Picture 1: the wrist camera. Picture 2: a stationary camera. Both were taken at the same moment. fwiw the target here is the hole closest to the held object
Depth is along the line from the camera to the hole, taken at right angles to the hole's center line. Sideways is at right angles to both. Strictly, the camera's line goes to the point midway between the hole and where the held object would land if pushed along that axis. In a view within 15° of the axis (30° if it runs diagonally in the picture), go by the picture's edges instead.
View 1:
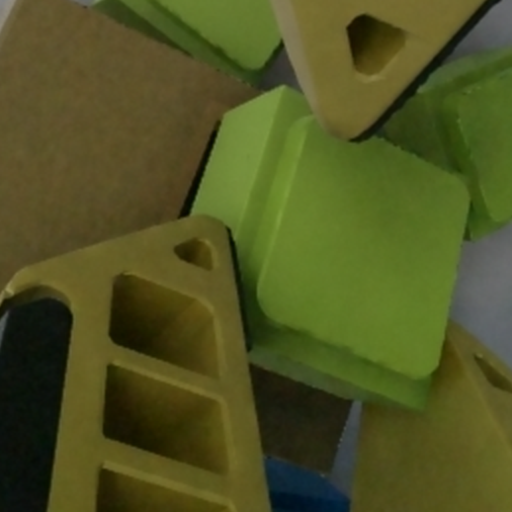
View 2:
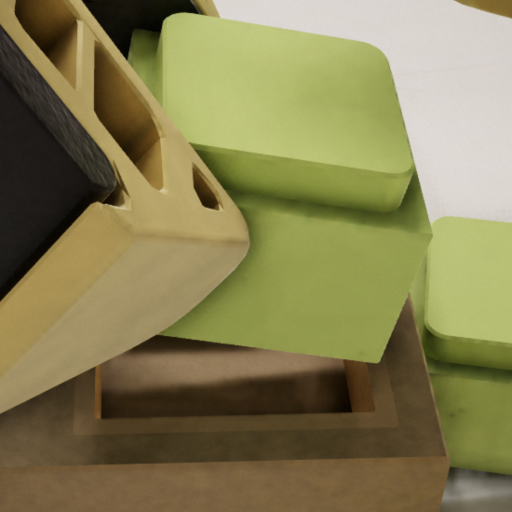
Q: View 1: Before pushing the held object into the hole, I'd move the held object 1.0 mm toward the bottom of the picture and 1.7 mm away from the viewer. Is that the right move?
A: Not yet. Tilt the held object's rear end 11° toward the bottom of the picture, pivoting on its leading end. Then make that move, and push it straight in.
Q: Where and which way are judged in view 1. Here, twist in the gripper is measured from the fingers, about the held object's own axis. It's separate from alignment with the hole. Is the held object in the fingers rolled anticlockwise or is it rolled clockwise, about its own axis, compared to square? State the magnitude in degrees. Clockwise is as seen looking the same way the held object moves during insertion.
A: clockwise, 1°
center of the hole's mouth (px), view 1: (267, 254)
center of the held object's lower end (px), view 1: (284, 252)
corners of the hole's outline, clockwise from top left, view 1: (217, 118), (382, 194), (318, 388), (136, 322)
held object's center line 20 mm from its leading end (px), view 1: (356, 243)
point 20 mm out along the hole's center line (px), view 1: (327, 274)
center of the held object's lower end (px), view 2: (235, 254)
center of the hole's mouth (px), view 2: (227, 317)
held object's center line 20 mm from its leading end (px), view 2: (275, 117)
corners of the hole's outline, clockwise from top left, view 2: (98, 235), (340, 229), (375, 411), (94, 418)
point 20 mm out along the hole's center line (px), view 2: (231, 190)
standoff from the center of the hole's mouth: 8.8 mm
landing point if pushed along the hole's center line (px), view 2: (233, 307)
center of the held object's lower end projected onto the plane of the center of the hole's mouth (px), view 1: (260, 244)
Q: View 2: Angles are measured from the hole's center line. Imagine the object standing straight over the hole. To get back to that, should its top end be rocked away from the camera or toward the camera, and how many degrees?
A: Toward the camera, 2 degrees.
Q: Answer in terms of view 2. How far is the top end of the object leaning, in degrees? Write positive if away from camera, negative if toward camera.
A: +2°
